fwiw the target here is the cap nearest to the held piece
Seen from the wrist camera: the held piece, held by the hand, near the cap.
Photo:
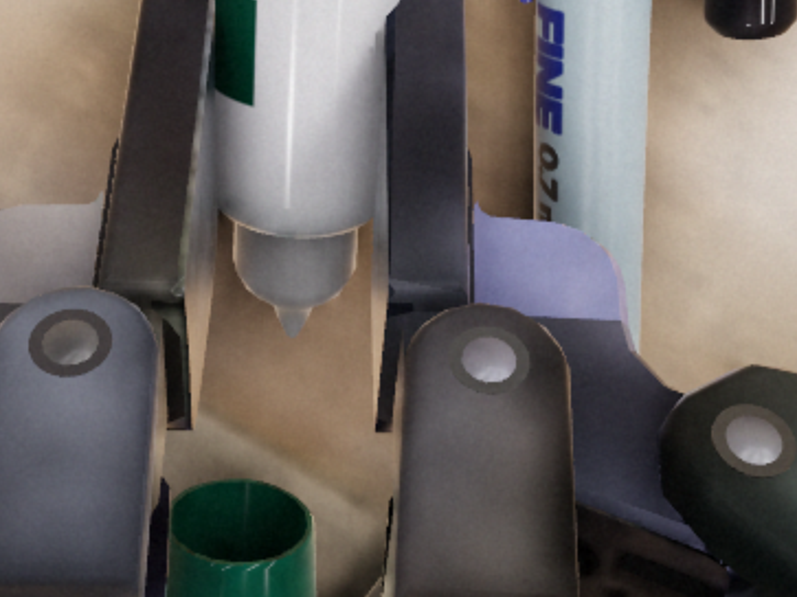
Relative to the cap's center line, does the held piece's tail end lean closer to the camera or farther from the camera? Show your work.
Leading end at [291, 334]
30 mm back along its center line: [308, 58]
If it were straight, that would be at [312, 48]
The difference has a component of 9.0 px closer to the camera
At about 3.46 px/mm, that's 9.0 / 3.46 = 2.6 mm
Its tail end leans asin(2.6 / 30) = 5° that way, so its leading end points farther from the camera
=> Closer
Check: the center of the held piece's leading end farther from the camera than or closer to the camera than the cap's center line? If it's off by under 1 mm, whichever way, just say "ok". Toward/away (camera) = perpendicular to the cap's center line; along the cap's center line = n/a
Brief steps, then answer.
Leading end at [291, 334], cap at [238, 520]
Gap along the axis ≈ 20.1 mm
Pushed straight in, it lands at [279, 506]
Its miss has a component of 16.5 px farther from the camera
Scale that way ≈ 5.7 px/mm
Offset = 16.5 / 5.7 = 2.9 mm
=> Farther
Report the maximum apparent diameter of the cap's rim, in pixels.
138 px
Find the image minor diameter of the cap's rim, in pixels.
81 px
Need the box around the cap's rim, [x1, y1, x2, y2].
[169, 481, 307, 562]
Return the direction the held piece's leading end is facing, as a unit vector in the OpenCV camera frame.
[-0.07, 0.90, 0.42]
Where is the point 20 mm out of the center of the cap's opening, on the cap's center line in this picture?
[249, 346]
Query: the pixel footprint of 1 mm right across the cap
9.9
